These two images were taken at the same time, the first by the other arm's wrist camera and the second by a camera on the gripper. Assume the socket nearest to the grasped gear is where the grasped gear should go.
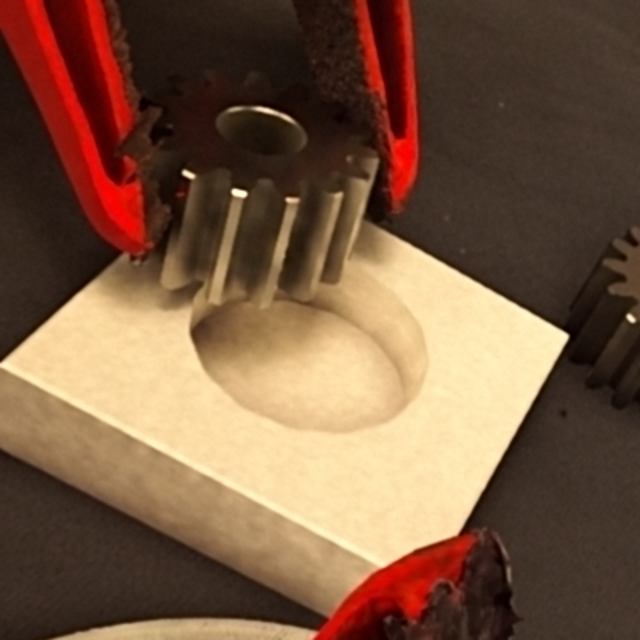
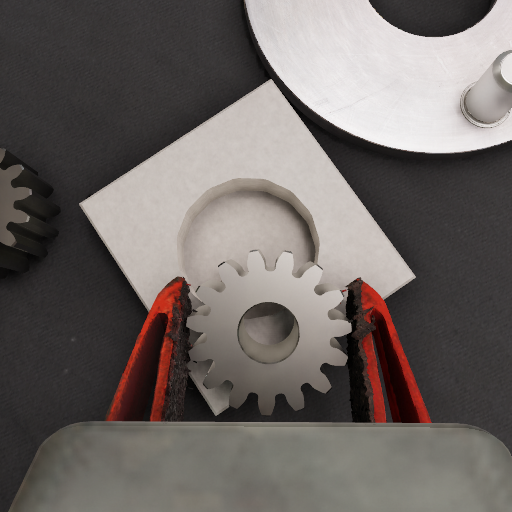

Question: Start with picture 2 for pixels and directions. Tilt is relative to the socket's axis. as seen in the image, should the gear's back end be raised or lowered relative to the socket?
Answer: it should be raised.
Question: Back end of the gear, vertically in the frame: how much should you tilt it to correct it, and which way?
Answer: 10°, up
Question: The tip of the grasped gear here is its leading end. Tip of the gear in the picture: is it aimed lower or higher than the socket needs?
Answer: higher
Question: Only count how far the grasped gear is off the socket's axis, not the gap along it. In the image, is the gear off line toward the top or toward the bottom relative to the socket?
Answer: Toward the bottom
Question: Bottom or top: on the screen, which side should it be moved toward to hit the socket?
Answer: top
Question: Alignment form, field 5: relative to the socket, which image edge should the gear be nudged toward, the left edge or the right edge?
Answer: Left edge
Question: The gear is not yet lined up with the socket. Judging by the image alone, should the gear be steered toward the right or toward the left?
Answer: Toward the left
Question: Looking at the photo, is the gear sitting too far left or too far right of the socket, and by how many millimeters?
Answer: Too far right, 6.6 mm
